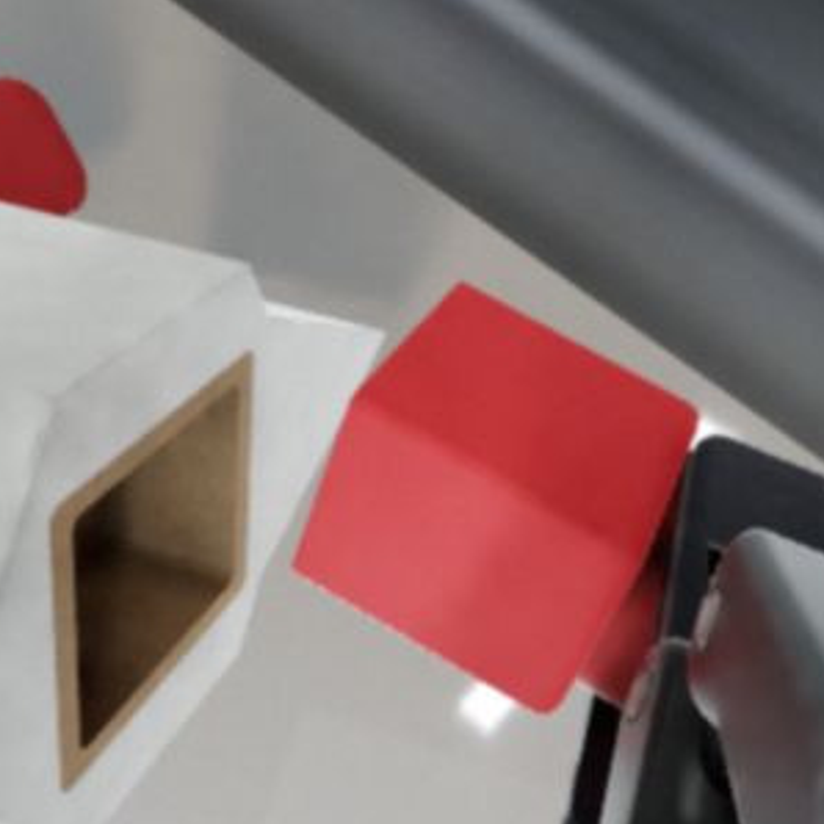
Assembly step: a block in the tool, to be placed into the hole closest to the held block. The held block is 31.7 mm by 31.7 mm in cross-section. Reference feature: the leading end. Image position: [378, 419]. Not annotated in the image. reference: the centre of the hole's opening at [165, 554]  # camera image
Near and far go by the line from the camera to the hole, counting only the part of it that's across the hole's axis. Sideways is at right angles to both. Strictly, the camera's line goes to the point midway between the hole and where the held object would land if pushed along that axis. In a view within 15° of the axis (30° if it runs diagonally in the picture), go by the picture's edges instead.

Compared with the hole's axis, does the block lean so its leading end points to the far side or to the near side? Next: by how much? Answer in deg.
9° to the near side
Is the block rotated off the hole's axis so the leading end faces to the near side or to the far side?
near side
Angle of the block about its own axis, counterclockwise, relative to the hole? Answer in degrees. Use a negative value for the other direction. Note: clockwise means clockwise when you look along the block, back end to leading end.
5
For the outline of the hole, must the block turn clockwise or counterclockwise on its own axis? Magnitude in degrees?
5° clockwise
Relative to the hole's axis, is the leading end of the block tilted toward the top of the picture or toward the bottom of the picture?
up
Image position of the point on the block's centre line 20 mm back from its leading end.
[509, 492]
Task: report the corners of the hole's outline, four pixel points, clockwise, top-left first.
[72, 520], [239, 379], [234, 580], [80, 755]
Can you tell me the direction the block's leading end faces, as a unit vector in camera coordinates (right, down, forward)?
[-0.88, -0.46, 0.12]
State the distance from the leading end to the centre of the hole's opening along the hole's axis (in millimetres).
24
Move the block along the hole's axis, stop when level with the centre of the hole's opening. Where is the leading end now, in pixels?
[219, 375]
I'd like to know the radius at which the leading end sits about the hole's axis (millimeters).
25
